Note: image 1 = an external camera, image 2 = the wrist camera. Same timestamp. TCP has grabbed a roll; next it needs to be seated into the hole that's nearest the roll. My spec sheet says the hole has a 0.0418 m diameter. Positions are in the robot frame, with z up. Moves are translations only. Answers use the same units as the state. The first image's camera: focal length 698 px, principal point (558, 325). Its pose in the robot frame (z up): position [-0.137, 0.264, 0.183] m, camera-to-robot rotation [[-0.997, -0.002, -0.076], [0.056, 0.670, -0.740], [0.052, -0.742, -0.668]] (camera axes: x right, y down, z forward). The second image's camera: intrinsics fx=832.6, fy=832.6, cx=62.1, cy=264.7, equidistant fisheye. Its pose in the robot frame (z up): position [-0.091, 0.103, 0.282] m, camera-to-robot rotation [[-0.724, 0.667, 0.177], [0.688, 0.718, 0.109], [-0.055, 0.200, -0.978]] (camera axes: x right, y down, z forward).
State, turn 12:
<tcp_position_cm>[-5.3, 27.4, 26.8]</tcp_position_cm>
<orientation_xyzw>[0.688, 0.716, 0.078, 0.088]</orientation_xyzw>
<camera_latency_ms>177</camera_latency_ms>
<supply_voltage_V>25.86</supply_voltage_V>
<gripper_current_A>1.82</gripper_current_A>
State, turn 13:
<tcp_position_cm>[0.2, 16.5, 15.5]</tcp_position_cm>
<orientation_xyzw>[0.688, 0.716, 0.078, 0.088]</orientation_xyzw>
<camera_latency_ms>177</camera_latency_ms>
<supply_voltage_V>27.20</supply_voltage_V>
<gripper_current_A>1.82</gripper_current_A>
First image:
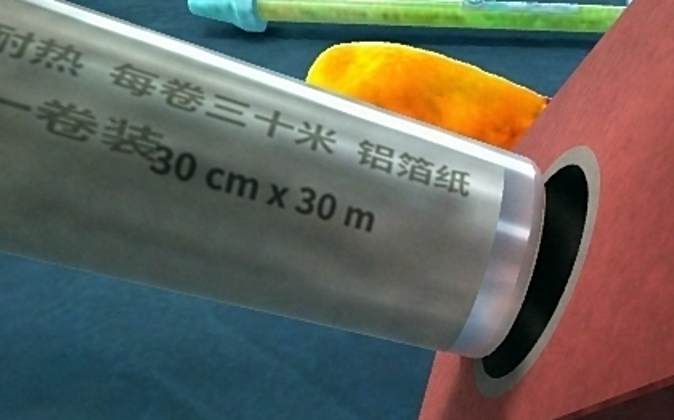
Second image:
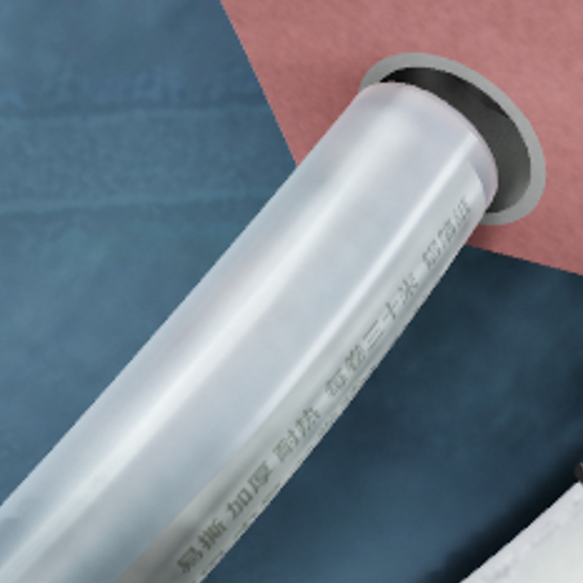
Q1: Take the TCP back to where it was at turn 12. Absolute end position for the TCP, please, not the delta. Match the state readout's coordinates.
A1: [-5.3, 27.4, 26.8]

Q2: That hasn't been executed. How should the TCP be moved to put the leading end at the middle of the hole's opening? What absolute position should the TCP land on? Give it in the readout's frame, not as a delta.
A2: [-0.2, 16.8, 15.6]

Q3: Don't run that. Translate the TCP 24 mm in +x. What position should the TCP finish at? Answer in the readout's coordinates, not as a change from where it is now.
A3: [2.6, 16.5, 15.5]
